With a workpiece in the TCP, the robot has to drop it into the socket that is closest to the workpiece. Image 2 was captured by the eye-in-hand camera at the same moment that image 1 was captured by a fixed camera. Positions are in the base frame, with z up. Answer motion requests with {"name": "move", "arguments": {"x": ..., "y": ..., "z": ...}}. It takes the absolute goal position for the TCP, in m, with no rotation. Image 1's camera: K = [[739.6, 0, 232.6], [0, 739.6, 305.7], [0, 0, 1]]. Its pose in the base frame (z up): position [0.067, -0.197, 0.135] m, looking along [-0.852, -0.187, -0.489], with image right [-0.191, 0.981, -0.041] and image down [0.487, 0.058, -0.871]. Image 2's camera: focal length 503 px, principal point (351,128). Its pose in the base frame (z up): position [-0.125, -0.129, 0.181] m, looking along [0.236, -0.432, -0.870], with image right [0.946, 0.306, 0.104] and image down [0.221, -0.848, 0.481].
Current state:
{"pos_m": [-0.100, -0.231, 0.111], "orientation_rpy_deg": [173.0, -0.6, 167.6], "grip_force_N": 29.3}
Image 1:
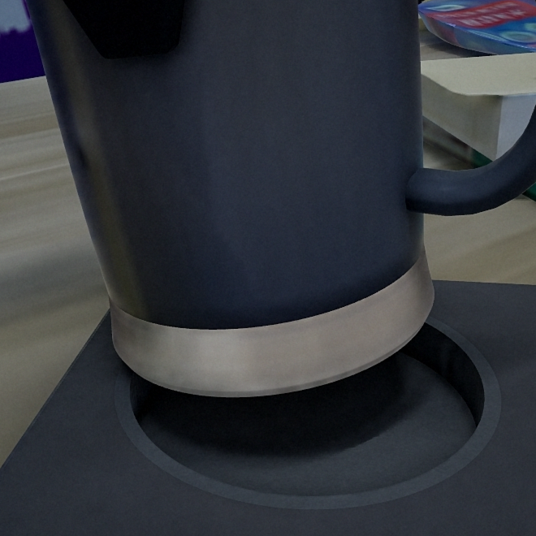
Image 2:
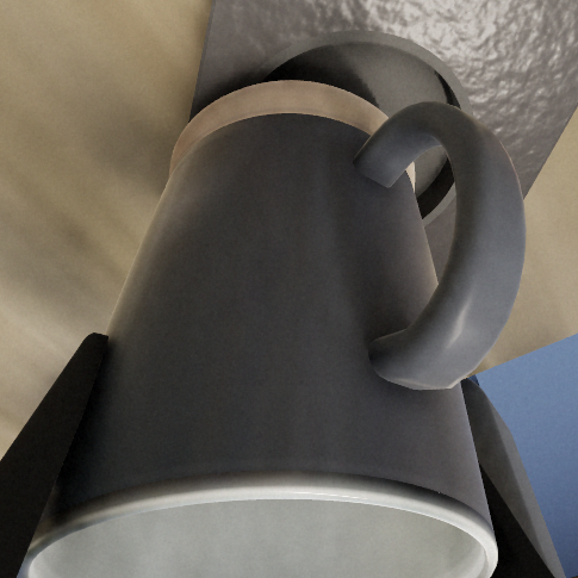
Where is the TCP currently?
[-0.100, -0.231, 0.111]
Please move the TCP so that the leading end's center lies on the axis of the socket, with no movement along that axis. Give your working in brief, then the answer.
Now at [-0.100, -0.231, 0.111]
Move by [0.018, 0.010, 0.000]
x: -0.100 + 0.018 = -0.082
y: -0.231 + 0.010 = -0.221
z: 0.111 + 0.000 = 0.111
So: {"name": "move", "arguments": {"x": -0.082, "y": -0.221, "z": 0.111}}
